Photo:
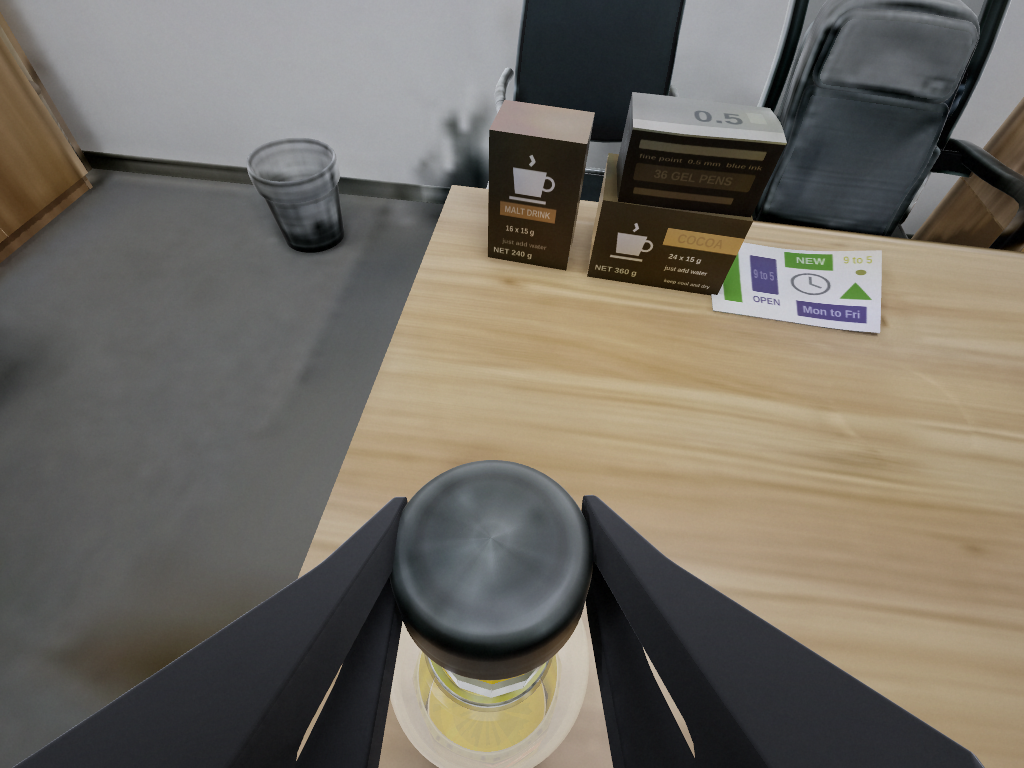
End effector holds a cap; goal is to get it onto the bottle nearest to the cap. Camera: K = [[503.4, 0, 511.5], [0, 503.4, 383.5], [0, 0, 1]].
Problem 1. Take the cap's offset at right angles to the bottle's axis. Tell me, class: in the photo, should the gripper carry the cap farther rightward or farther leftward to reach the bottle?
It should carry it farther rightward.
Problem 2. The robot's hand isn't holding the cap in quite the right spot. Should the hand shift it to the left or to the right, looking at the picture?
It should shift it to the right.
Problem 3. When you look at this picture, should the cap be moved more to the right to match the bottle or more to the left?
right
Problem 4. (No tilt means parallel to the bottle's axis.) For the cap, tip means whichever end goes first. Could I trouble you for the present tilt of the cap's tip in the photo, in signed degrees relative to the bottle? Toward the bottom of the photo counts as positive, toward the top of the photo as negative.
+5.3°
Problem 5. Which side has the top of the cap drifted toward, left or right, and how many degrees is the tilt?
Left, 1.8°
